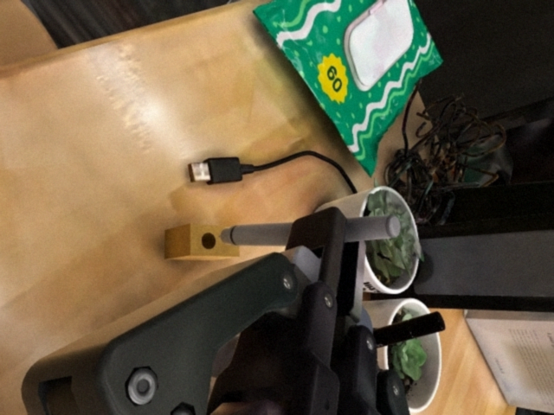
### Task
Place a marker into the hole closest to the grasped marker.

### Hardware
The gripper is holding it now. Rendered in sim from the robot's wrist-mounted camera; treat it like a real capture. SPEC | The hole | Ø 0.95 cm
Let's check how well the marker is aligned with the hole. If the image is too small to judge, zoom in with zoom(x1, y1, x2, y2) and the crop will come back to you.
zoom(170, 190, 270, 290)
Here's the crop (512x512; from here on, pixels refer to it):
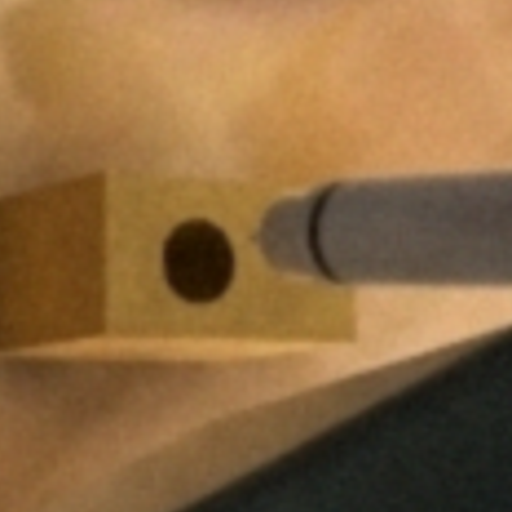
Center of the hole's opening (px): [198, 261]
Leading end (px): [250, 238]
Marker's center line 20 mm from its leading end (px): [372, 232]
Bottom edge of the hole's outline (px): [206, 304]
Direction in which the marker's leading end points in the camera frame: [-0.69, 0.08, 0.71]
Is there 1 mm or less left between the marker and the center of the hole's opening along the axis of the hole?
No
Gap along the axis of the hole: 13.9 mm
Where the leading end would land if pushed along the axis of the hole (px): [178, 253]
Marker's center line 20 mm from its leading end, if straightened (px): [367, 214]
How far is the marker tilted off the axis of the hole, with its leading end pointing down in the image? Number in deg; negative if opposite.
-5
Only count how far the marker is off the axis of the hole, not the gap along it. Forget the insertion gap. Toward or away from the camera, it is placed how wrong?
Too much toward the camera
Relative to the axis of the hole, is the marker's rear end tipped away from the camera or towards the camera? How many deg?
1 degree away
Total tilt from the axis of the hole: 5 degrees
